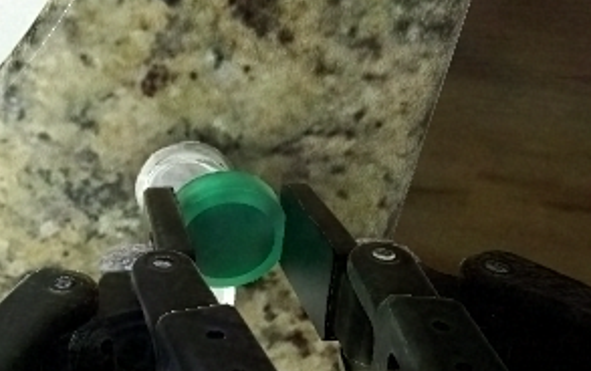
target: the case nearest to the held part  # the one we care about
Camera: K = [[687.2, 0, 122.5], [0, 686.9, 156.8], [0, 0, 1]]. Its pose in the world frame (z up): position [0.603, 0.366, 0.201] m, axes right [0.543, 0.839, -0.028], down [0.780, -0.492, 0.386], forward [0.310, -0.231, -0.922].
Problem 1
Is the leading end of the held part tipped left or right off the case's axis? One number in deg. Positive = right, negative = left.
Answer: -3
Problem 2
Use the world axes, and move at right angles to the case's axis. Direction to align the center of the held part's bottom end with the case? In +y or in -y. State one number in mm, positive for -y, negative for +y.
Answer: 9.6
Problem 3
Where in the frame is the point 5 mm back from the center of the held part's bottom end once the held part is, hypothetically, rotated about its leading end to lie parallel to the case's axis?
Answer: (223, 229)
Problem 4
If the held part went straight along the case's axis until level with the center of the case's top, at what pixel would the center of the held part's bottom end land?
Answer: (211, 175)
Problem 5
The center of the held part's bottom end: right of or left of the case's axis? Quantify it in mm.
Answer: Right, 7.8 mm
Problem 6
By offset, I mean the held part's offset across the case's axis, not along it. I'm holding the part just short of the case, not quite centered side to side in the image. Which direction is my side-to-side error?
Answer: Rightward.
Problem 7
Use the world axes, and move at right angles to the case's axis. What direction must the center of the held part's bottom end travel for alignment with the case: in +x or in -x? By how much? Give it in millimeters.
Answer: +x, 3.2 mm
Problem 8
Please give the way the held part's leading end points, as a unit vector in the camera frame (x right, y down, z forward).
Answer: [-0.06, -0.50, 0.86]
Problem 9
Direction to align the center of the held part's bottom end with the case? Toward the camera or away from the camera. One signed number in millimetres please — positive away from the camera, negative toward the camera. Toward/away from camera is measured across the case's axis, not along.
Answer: 6.4
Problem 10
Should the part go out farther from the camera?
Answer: Yes
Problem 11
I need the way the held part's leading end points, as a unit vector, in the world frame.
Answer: [-0.16, 0.00, -0.99]
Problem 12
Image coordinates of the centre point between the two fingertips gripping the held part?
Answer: (224, 217)
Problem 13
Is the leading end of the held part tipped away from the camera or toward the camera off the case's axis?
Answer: Toward
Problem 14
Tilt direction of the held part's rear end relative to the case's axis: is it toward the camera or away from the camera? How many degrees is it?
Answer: Away, 8 degrees
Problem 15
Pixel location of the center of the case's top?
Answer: (189, 199)
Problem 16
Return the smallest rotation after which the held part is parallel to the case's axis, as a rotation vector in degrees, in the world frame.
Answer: [0, -9, 0]
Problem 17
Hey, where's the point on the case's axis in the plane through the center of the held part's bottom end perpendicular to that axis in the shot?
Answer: (195, 246)
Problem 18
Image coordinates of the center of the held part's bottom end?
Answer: (221, 220)
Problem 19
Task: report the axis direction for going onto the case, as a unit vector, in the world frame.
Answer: [0.00, 0.00, -1.00]
